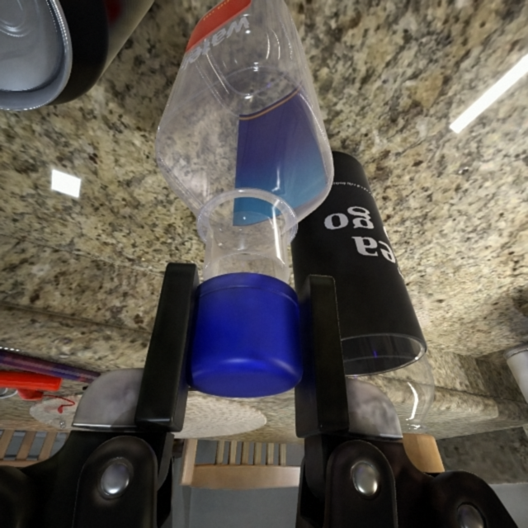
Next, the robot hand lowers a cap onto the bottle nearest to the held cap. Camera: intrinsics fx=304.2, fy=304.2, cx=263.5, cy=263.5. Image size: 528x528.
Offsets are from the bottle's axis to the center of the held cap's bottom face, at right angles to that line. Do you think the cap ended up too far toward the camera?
No
